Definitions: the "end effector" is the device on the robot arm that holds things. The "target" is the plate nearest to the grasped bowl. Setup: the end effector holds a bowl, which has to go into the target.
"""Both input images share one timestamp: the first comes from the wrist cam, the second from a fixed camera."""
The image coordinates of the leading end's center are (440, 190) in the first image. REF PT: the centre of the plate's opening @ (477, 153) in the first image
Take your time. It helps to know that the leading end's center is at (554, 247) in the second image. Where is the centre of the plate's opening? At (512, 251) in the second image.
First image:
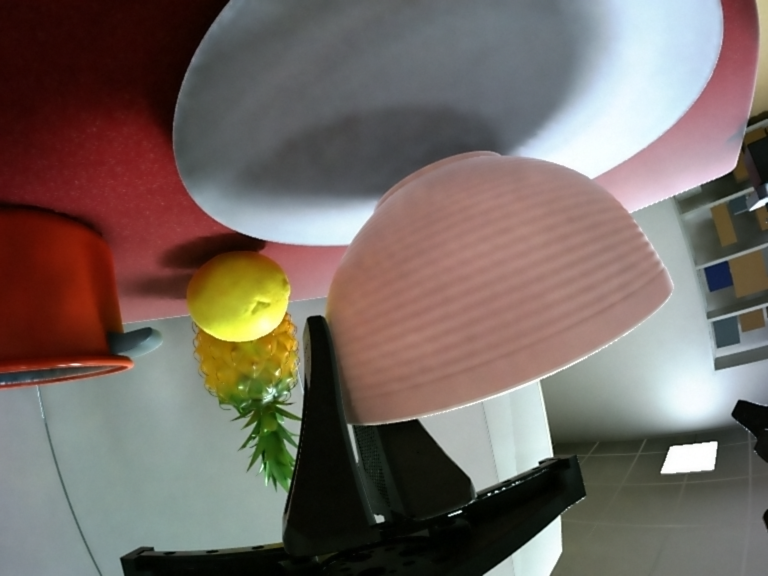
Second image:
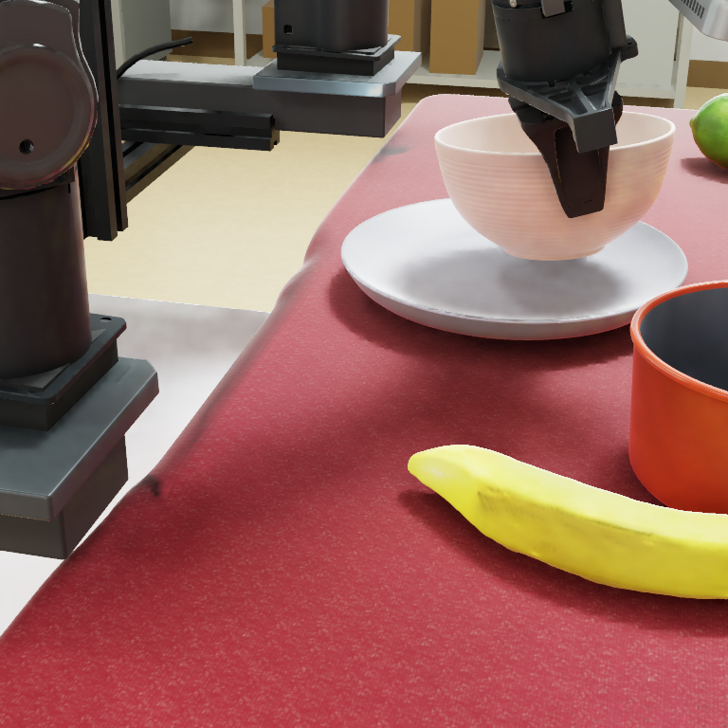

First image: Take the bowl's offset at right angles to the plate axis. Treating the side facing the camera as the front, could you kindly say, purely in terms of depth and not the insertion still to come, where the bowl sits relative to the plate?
Behind it
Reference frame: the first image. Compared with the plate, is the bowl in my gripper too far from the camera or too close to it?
It's too far from the camera.
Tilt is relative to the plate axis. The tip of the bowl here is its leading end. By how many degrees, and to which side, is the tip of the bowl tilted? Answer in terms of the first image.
8° to the left
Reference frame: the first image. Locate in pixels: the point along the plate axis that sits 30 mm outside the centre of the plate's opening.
(501, 222)
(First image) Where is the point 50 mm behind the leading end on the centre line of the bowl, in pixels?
(486, 293)
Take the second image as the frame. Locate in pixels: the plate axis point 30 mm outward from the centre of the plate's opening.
(515, 206)
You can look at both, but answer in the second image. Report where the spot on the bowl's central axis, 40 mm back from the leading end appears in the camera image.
(552, 185)
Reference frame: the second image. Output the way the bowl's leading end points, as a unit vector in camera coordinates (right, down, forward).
[0.08, 0.94, 0.34]
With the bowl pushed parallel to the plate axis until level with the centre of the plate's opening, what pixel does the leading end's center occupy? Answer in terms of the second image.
(553, 253)
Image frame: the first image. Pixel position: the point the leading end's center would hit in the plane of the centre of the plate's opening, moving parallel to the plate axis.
(437, 182)
